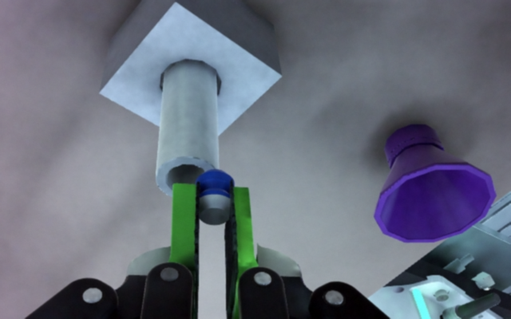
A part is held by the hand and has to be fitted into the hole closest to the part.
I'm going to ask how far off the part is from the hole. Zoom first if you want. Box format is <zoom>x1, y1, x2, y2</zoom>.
<zoom>150, 90, 300, 240</zoom>
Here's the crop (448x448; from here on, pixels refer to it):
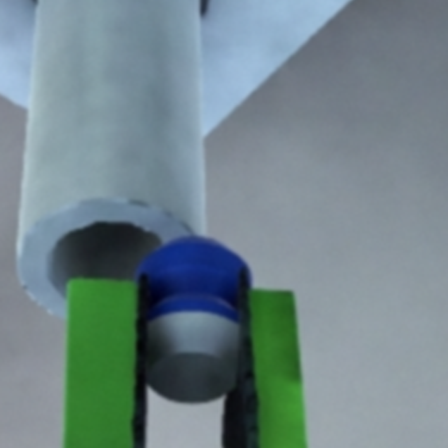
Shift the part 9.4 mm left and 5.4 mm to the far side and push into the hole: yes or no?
No. Tilt the part's back end 4° to the near side, pivoting on its leading end. Then make that move, and slide it straight in.
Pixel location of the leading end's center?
(194, 263)
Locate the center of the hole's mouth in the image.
(112, 267)
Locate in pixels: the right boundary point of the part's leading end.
(245, 264)
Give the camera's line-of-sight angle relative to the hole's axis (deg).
46°
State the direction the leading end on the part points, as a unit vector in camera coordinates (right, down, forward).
[-0.03, -0.75, 0.66]
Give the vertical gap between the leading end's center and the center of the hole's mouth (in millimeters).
4.5 mm
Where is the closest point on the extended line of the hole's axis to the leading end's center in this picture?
(111, 295)
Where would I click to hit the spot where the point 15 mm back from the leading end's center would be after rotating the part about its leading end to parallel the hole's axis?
(196, 364)
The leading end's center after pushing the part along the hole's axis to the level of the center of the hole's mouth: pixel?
(193, 235)
